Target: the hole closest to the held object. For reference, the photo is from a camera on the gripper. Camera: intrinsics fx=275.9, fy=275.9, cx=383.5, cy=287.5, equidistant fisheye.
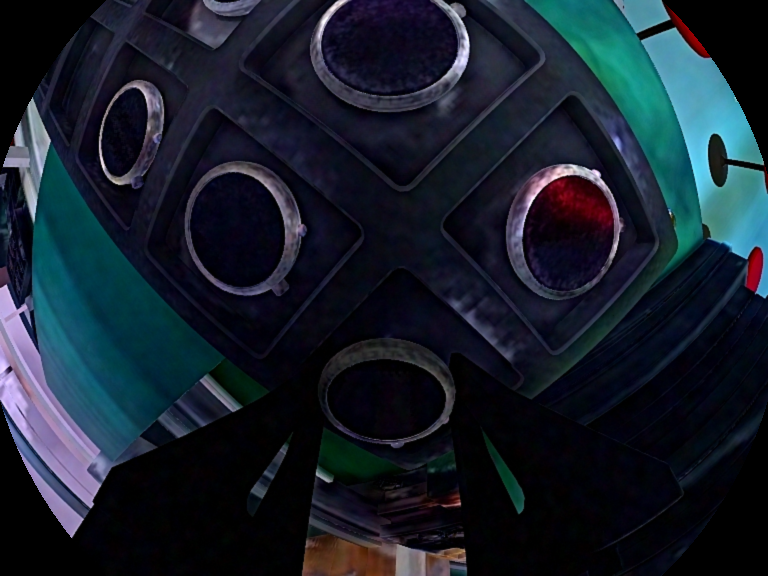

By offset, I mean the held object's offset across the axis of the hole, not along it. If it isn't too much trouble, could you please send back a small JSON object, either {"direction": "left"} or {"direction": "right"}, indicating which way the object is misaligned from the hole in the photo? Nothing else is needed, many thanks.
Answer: {"direction": "left"}
